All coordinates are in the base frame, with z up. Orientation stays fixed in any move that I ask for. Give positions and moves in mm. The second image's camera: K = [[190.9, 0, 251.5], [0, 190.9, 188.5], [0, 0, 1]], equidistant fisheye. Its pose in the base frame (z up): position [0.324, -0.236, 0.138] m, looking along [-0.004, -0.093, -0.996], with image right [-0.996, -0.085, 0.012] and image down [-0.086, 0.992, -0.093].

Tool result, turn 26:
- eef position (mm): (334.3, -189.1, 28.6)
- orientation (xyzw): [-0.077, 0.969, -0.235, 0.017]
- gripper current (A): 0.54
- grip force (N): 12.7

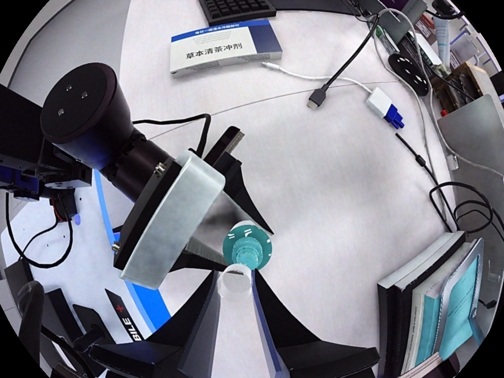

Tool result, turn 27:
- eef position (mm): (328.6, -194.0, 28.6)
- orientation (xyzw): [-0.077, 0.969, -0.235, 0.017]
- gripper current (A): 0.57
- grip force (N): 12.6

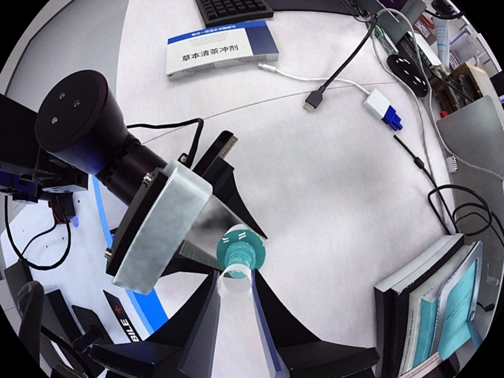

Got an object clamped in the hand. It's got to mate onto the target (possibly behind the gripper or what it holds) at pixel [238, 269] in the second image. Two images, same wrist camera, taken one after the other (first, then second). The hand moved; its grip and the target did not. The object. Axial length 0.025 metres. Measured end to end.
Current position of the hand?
(328.6, -194.0, 28.6)
